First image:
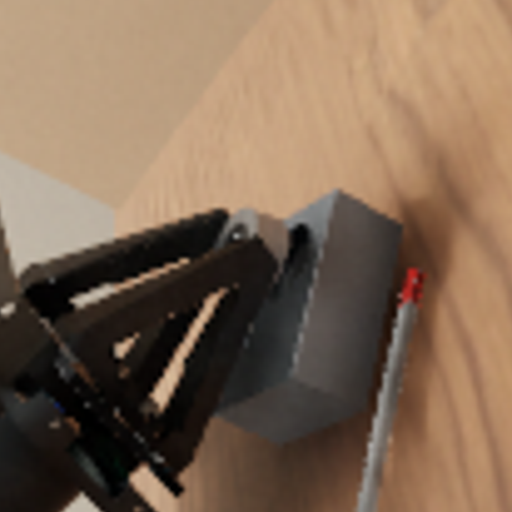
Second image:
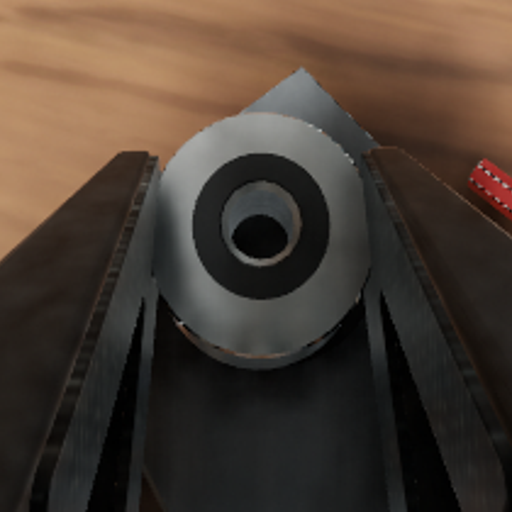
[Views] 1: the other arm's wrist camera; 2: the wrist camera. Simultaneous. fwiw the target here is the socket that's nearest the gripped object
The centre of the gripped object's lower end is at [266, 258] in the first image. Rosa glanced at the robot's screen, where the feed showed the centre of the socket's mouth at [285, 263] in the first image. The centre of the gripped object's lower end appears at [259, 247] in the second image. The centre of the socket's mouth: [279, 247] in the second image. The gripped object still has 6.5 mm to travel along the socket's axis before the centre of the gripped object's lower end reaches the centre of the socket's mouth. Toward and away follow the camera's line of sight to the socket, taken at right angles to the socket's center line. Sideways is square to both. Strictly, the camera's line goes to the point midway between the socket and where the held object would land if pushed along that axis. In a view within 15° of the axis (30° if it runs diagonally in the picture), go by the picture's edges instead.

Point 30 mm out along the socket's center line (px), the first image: [216, 228]
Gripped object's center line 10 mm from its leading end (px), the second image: [260, 229]
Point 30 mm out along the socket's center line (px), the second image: [264, 164]
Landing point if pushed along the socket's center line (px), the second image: [263, 261]
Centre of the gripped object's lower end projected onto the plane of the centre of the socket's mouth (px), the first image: [280, 265]

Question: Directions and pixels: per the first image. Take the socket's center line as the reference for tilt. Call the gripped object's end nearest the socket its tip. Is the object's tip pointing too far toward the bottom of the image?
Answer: No

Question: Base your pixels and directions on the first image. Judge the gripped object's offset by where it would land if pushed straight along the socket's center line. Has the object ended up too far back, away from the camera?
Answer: Yes

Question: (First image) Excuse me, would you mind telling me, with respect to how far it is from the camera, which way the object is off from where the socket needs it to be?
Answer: Too far from the camera
